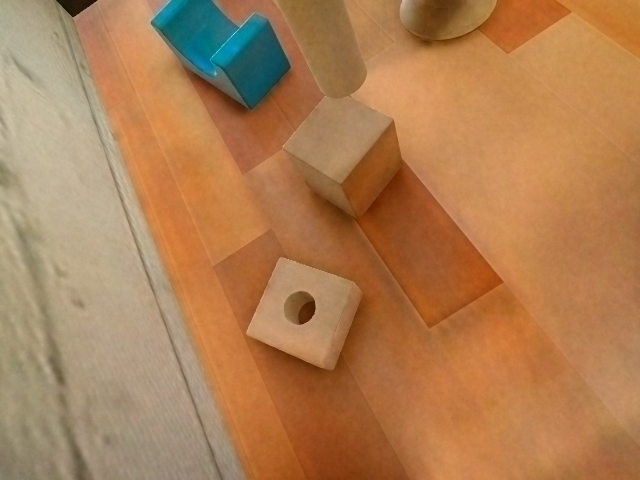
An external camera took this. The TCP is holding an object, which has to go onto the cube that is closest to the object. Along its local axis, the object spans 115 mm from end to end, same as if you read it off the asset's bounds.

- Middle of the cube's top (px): [335, 133]
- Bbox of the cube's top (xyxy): [280, 86, 395, 185]
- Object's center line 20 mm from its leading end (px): [319, 25]
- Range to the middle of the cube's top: 14.8 cm
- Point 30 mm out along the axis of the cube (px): [308, 70]
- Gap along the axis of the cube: 18.2 mm
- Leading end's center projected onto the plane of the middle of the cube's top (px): [355, 115]
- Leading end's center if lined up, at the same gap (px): [320, 98]
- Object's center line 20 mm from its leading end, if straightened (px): [325, 25]

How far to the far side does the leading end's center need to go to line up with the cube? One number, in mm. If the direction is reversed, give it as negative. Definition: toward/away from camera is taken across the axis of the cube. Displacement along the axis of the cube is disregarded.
-3.8

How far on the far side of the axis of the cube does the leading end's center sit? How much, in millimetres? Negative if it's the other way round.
3.8

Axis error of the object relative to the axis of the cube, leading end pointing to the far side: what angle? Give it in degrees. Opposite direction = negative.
-2

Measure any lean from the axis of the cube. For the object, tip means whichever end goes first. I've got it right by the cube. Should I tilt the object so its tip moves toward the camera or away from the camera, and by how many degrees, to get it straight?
Tip away from the camera, 2°

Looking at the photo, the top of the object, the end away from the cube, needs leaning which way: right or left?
right

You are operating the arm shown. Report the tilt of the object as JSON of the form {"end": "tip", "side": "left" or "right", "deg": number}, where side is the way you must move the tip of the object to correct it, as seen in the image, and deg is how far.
{"end": "tip", "side": "left", "deg": 4}
